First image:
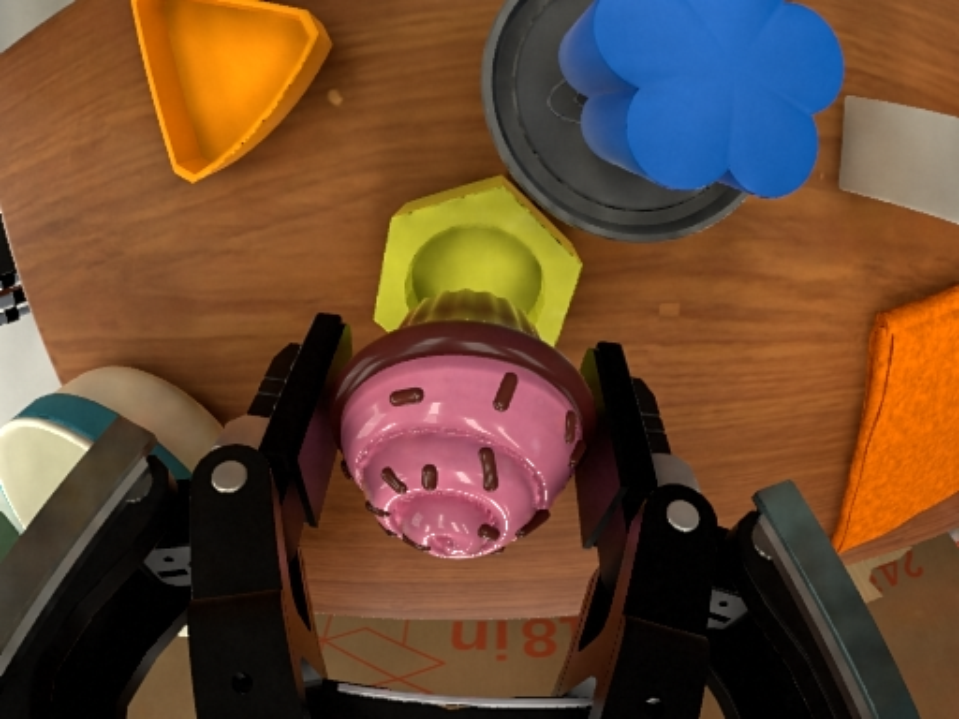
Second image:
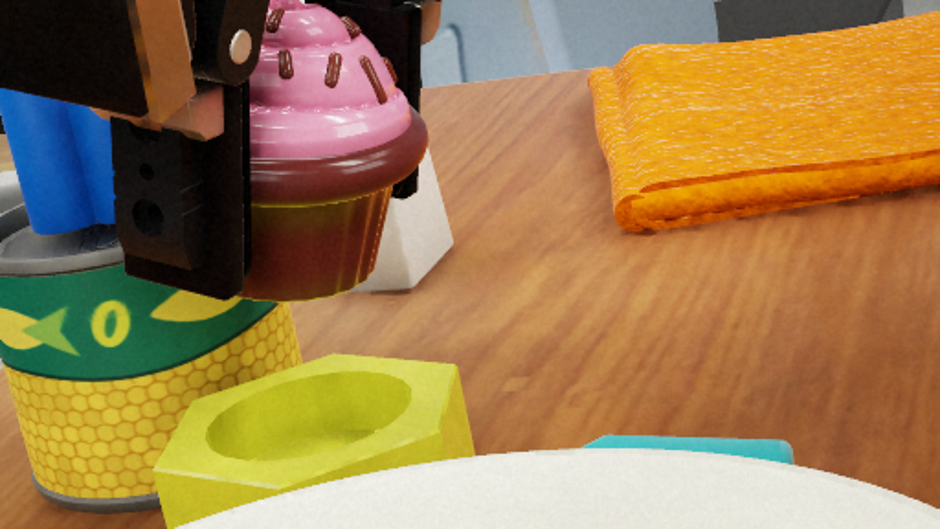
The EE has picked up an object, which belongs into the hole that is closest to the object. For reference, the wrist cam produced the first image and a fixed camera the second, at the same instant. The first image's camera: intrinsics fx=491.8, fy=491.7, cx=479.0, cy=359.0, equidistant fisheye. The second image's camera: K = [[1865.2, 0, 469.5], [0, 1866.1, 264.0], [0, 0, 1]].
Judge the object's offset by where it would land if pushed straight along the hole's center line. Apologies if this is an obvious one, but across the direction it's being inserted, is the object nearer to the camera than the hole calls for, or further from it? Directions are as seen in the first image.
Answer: further
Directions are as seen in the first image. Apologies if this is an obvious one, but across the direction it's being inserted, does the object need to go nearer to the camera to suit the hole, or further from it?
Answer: nearer
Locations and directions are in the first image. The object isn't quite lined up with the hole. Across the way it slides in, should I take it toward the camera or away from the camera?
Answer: toward
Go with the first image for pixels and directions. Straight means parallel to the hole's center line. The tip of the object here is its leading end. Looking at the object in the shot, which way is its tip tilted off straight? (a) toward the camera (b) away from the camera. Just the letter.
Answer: a
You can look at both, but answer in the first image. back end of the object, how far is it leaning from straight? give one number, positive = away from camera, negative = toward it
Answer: +13°
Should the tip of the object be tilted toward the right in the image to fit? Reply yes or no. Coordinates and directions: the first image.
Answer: yes
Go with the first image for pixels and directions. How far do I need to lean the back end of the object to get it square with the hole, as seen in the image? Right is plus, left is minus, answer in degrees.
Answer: -2°
